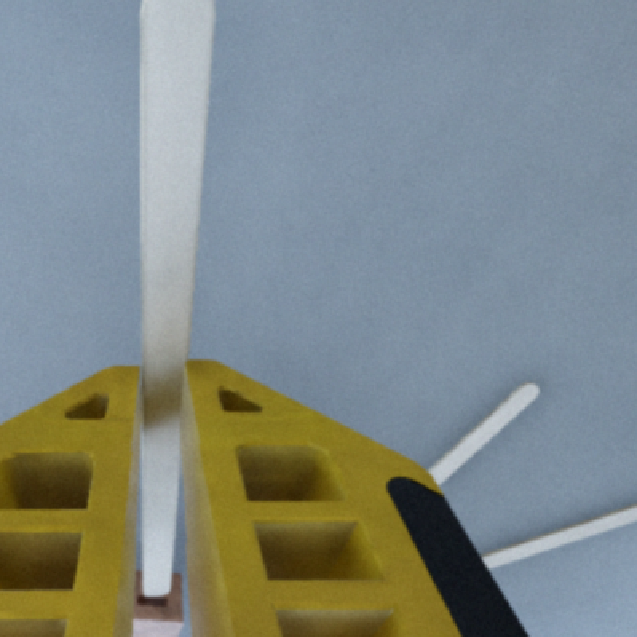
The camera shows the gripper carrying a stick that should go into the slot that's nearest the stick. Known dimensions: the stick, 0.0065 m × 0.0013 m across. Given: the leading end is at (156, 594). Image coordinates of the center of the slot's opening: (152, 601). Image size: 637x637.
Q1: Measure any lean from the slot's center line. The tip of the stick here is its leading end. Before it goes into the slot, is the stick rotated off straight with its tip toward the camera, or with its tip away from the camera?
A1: It's rotated with its tip away from the camera.
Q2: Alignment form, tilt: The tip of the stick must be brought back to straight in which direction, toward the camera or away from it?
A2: The tip must be brought back 8.5° toward the camera.
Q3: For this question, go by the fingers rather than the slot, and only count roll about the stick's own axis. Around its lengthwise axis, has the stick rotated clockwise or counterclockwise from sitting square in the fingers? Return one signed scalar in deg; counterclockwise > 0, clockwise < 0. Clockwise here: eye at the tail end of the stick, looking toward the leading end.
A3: 8.7
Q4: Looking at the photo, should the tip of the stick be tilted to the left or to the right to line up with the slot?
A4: To the left.
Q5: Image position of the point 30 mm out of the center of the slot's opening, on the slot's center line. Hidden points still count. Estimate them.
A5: (174, 536)
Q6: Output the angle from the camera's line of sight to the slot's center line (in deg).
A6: 27.4
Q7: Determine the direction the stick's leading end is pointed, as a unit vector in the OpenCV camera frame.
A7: [-0.01, 0.63, 0.78]
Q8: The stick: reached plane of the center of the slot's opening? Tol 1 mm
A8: No
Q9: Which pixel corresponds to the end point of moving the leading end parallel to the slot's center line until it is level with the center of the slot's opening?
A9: (153, 602)
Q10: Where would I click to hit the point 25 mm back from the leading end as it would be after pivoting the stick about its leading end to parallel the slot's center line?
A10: (175, 539)
